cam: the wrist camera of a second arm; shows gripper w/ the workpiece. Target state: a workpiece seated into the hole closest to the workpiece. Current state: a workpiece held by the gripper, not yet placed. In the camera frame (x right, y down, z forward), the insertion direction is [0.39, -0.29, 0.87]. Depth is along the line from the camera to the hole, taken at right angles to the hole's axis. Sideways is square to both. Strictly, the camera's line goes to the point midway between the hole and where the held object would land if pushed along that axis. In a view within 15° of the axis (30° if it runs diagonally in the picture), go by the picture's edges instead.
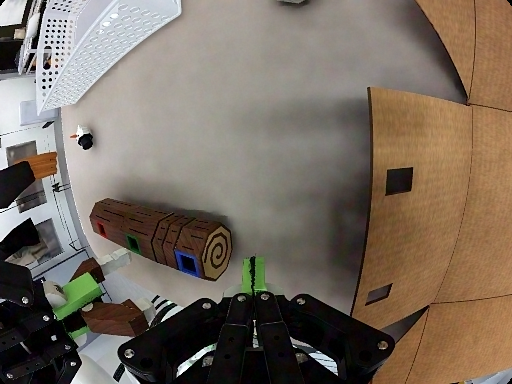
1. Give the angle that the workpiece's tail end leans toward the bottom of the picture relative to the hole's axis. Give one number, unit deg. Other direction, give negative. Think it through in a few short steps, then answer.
Leading end at [129, 254]
50 mm back along its center line: [84, 275]
If it were straight, that would be at [87, 280]
The difference has a component of 6.1 px toward the top of the picture
At about 1.2 px/mm, that's 6.1 / 1.2 = 5.1 mm
Its tail end leans asin(5.1 / 50) = 6° that way, so its leading end points toward the bottom of the picture
Final answer: -6

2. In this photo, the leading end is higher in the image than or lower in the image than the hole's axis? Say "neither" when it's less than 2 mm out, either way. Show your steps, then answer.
Leading end at [129, 254], hole at [133, 244]
Gap along the axis ≈ 10.4 mm
Pushed straight in, it lands at [137, 249]
Its miss has a component of 6.2 px toward the bottom of the picture
Scale that way ≈ 1.03 px/mm
Offset = 6.2 / 1.03 = 6.0 mm
Final answer: lower
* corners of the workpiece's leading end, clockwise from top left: [125, 247], [130, 251], [133, 260], [128, 256]
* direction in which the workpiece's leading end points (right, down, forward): [0.52, -0.24, 0.82]
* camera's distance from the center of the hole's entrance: 22.6 cm
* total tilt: 8 degrees
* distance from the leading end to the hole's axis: 6.4 mm
